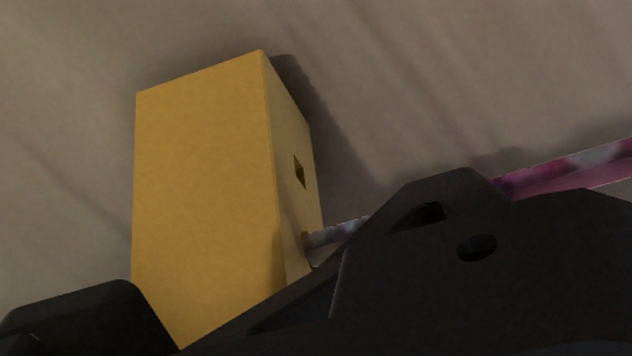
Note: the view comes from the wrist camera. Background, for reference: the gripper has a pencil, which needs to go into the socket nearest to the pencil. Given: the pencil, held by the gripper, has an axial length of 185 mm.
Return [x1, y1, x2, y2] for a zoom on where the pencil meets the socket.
[250, 190, 380, 320]
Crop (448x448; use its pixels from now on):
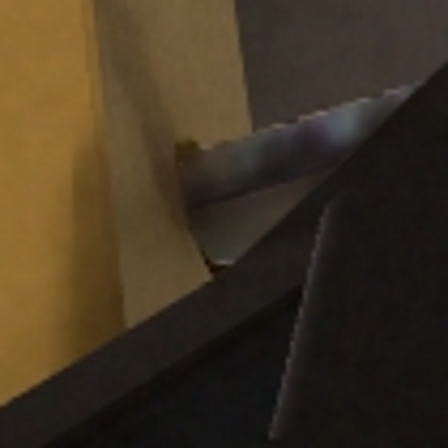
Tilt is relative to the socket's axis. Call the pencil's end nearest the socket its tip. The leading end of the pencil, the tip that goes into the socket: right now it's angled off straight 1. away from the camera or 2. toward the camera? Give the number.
1
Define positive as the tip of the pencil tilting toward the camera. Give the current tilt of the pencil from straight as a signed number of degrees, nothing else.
-6.5
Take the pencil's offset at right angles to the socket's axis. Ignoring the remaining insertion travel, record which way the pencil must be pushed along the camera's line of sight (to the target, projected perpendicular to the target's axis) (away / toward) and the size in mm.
Away, 4.7 mm
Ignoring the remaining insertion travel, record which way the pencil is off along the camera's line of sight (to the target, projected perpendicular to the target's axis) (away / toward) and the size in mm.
Toward, 4.7 mm
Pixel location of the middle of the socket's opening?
[204, 208]
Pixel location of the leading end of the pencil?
[200, 209]
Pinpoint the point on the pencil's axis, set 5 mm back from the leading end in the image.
[276, 187]
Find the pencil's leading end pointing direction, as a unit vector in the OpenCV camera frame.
[-0.90, 0.29, 0.32]
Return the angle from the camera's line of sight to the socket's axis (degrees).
75.5
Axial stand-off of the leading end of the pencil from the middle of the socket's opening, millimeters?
1.0 mm
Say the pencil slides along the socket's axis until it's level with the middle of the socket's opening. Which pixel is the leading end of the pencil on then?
[185, 213]
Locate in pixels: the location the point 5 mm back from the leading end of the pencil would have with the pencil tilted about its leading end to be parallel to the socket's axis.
[279, 187]
